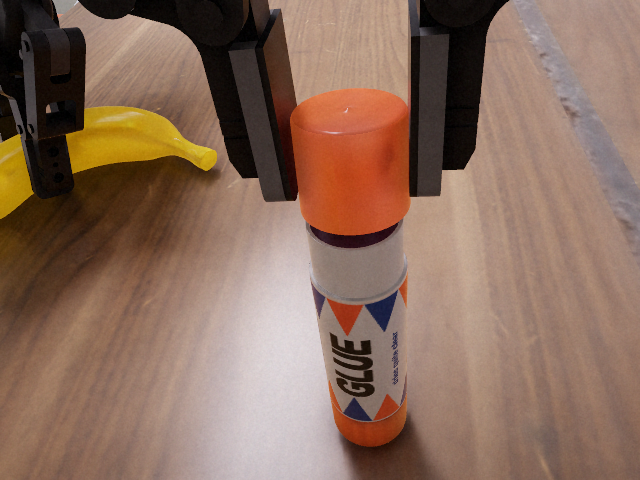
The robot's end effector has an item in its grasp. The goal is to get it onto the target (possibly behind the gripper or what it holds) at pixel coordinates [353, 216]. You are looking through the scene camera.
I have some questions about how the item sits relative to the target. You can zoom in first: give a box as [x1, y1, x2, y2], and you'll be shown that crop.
[230, 70, 460, 300]
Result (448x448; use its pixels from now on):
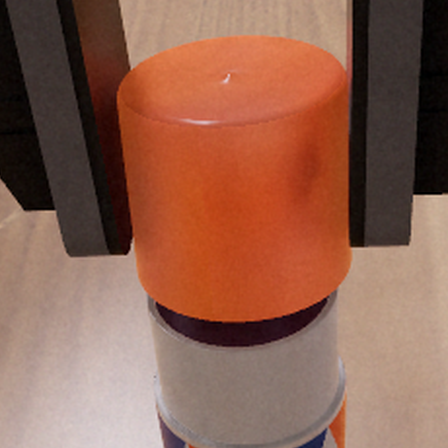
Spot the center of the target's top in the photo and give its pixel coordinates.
[241, 285]
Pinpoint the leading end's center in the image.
[243, 260]
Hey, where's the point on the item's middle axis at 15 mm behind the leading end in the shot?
[235, 153]
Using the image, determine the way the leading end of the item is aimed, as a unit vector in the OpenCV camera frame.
[0.10, 0.80, 0.59]
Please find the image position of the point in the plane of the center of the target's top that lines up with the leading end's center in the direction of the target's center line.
[245, 283]
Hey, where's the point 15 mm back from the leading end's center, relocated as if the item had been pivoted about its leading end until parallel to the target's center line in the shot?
[235, 160]
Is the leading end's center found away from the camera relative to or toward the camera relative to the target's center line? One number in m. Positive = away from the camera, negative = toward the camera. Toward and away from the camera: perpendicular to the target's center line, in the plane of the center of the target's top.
0.0003
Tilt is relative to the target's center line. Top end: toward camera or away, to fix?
toward
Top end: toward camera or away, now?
away
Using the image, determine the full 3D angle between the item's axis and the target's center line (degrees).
6
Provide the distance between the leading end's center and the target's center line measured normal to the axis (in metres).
0.0006
